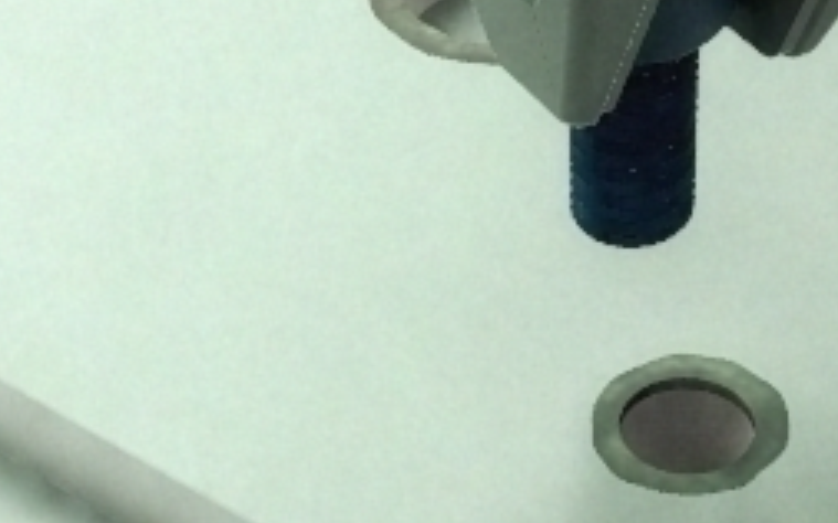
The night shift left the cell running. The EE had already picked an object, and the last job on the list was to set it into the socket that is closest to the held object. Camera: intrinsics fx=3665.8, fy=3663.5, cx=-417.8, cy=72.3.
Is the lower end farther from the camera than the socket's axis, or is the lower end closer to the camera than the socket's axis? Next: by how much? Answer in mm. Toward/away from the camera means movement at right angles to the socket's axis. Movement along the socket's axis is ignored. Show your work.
Lower end at (632, 207), socket at (686, 425)
Gap along the axis ≈ 14.3 mm
Pushed straight in, it lands at (636, 352)
Its miss has a component of 73.3 px farther from the camera
Scale that way ≈ 10.66 px/mm
Offset = 73.3 / 10.66 = 6.9 mm
Final answer: 6.9 mm farther
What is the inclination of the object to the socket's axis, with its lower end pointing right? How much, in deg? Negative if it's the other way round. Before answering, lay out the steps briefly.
Lower end at (632, 207)
10 mm back along its center line: (633, 105)
If it were straight, that would be at (629, 98)
The difference has a component of 3.7 px right
At about 15.84 px/mm, that's 3.7 / 15.84 = 0.2 mm
Its back end leans asin(0.2 / 10) = 1° that way, so its lower end points left
Final answer: -1
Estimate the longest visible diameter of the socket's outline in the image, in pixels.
136
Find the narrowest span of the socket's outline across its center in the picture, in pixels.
95
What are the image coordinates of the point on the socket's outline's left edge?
(618, 425)
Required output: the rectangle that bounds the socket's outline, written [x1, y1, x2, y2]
[618, 378, 754, 474]
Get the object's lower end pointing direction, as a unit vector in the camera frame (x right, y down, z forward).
[0.19, 0.69, 0.70]
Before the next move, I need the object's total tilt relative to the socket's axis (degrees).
4
